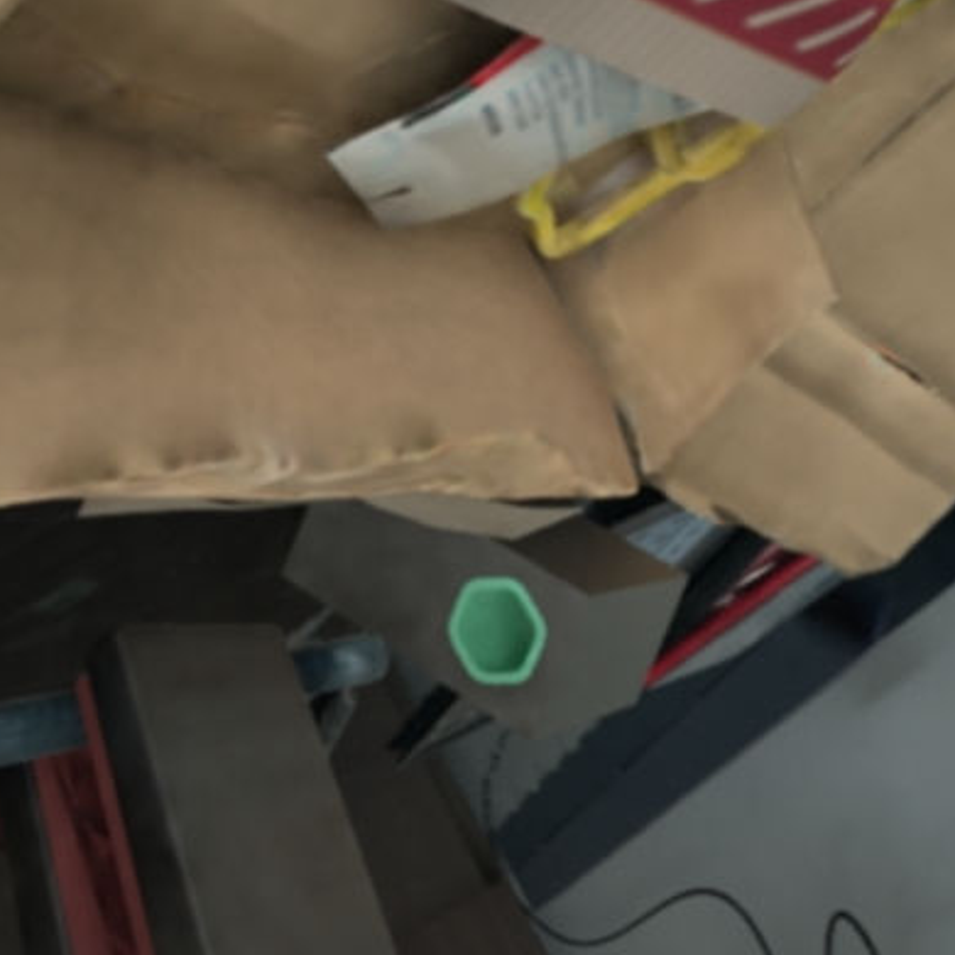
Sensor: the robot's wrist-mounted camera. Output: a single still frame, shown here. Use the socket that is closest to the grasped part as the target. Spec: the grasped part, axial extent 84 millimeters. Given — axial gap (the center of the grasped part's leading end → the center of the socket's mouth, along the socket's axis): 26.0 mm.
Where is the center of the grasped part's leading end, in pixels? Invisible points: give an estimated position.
(378, 655)
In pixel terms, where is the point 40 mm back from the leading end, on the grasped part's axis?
(58, 721)
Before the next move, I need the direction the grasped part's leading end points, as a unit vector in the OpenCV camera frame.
[0.58, 0.10, 0.81]
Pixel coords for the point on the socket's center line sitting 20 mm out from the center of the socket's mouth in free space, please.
(404, 651)
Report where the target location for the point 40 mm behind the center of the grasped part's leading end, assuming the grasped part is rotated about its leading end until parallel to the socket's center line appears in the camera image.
(96, 718)
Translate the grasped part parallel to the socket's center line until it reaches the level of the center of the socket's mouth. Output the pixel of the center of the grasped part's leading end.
(501, 628)
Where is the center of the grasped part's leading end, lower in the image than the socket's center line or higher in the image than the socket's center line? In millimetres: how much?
higher, 0.1 mm
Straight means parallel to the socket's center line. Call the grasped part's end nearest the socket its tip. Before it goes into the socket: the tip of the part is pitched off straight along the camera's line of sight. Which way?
Toward the lens
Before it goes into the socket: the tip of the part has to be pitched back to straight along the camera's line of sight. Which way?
Away from the lens
